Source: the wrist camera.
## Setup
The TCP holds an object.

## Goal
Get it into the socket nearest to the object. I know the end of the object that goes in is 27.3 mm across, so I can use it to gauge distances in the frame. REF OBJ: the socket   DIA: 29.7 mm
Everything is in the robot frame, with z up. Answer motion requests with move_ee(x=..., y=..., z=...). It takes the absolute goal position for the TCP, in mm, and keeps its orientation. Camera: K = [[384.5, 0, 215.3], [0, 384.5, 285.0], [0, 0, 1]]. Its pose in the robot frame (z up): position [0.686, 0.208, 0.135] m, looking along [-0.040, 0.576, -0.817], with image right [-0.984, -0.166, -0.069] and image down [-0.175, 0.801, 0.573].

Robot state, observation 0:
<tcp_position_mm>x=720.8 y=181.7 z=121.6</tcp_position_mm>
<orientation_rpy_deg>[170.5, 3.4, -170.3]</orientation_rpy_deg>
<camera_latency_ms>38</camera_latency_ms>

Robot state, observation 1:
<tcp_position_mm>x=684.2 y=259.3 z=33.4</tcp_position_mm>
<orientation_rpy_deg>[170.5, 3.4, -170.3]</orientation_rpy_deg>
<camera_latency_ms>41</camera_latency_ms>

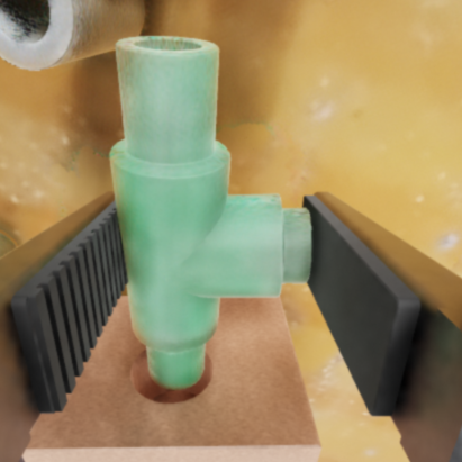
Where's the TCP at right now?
x=684.2 y=259.3 z=33.4
